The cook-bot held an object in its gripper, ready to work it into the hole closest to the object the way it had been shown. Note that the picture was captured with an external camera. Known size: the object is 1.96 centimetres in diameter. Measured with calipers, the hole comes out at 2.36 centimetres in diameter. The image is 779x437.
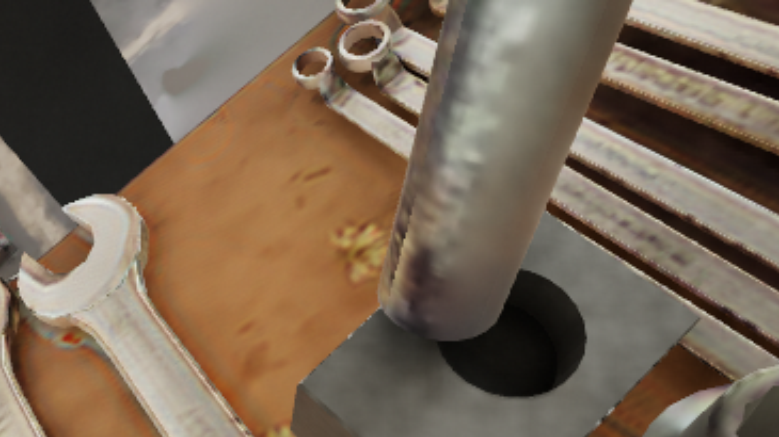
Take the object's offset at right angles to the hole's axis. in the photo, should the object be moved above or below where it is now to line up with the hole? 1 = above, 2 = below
2
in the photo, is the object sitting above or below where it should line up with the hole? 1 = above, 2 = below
1
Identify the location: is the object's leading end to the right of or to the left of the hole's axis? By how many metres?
0.0114 m left
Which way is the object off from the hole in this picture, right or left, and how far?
Left, 11.4 mm
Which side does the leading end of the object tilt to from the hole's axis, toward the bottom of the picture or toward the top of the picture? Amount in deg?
18° down
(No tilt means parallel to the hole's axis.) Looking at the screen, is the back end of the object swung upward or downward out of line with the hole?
upward
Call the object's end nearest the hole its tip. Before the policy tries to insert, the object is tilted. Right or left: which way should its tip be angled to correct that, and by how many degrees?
Right, 3 degrees
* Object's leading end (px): x=438, y=296
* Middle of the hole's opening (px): x=509, y=330
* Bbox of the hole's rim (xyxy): [434, 267, 586, 397]
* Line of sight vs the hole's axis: 29°
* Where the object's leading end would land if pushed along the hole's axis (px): x=433, y=305
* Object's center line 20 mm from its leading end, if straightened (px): x=471, y=232
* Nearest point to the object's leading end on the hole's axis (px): x=515, y=321
